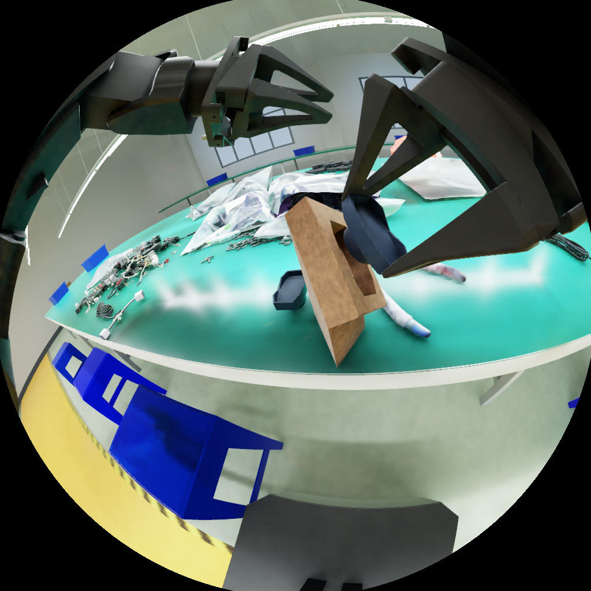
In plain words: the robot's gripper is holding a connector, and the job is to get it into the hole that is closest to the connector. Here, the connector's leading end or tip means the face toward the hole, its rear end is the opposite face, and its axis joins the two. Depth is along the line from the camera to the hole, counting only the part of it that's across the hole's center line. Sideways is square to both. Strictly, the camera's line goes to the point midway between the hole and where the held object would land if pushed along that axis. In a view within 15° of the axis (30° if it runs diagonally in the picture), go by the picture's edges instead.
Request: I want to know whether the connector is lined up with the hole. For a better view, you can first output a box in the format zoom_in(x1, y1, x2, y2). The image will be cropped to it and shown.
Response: zoom_in(270, 180, 420, 330)
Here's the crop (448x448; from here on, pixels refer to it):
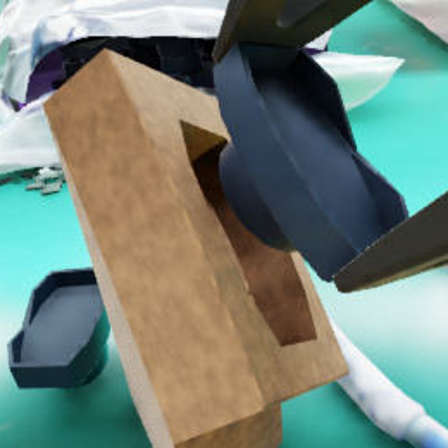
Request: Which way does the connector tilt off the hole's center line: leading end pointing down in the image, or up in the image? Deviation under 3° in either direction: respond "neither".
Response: down
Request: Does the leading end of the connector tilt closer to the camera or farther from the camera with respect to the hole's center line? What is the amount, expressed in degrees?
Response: farther, 22°
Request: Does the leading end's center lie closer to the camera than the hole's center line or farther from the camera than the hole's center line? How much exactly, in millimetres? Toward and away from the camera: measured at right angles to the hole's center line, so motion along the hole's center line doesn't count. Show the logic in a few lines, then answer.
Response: Leading end at [263, 198], hole at [252, 229]
Gap along the axis ≈ 7.0 mm
Pushed straight in, it lands at [238, 213]
Its miss has a component of 3.6 px closer to the camera
Scale that way ≈ 1.54 px/mm
Offset = 3.6 / 1.54 = 2.3 mm
So: closer, 2.3 mm
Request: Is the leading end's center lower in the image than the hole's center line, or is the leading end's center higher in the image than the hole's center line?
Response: higher
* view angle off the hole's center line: 70°
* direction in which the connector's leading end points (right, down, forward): [-0.34, 0.34, 0.88]
